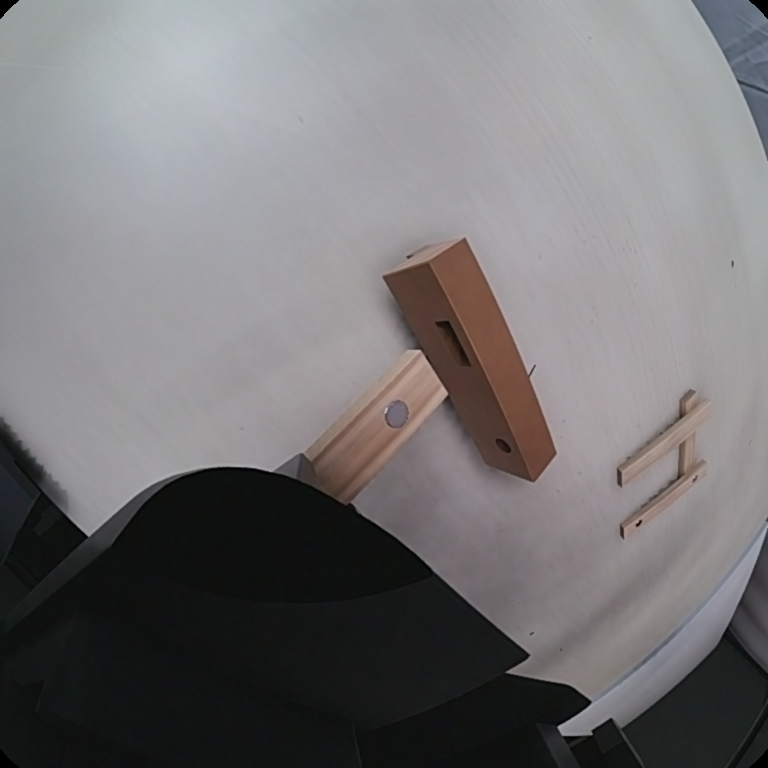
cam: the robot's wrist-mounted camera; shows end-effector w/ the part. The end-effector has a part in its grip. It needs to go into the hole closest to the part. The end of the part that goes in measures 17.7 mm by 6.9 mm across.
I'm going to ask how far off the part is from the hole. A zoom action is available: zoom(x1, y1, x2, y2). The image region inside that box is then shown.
zoom(280, 220, 600, 540)
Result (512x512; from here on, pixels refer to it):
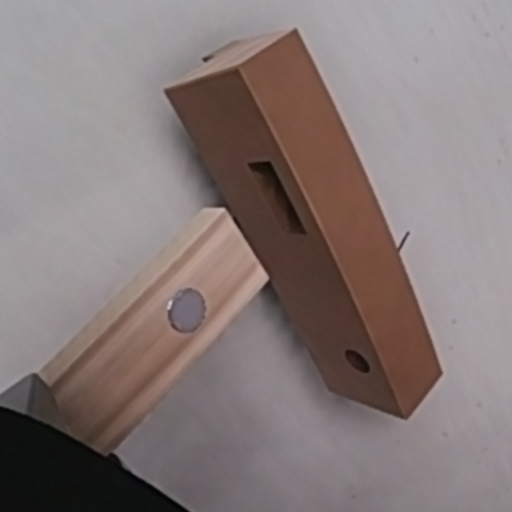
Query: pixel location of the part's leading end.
(237, 243)
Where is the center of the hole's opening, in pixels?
(277, 198)
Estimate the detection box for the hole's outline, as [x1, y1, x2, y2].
[247, 161, 307, 234]
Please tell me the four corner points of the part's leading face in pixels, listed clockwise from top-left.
(203, 207), (225, 206), (270, 278), (247, 275)
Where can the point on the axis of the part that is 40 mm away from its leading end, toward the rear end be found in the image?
(92, 397)
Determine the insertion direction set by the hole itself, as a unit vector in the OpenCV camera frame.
[0.73, -0.60, 0.33]
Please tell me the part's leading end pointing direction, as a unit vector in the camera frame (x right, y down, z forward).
[0.66, -0.66, 0.36]
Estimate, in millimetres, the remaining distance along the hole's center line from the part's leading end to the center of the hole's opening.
19.3 mm
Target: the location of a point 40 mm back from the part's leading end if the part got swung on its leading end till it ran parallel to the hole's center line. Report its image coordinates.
(76, 381)
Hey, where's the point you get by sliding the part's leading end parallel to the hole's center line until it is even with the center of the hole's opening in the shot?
(300, 187)
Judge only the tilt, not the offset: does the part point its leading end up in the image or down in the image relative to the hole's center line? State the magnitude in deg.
Up, 5.4°
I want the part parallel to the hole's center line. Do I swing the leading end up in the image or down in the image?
Down
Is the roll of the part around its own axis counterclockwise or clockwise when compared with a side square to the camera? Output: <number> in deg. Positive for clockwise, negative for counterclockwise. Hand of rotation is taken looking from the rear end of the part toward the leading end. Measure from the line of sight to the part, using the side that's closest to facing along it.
29.1
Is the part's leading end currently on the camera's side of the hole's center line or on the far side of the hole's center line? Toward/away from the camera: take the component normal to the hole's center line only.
Camera's side
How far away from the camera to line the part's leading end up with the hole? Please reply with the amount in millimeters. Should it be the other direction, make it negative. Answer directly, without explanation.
9.8
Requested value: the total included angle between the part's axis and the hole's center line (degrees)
5.8°
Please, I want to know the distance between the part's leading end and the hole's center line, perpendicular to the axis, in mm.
10.0 mm
